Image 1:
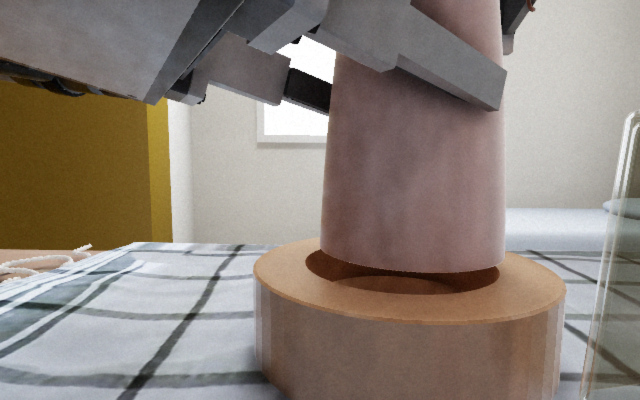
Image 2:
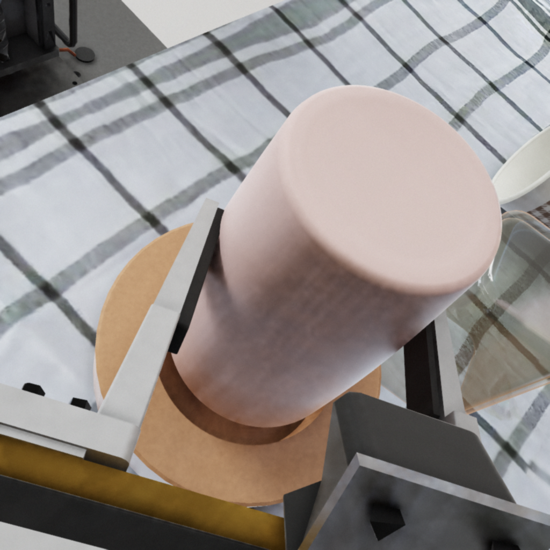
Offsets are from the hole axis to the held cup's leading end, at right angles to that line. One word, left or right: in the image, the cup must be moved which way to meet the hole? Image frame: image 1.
left
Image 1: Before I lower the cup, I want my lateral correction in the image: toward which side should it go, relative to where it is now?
The left.
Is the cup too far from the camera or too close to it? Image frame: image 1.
Too far from the camera, by 2 mm.
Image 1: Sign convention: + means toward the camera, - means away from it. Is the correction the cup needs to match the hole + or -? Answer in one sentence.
The correction is +.
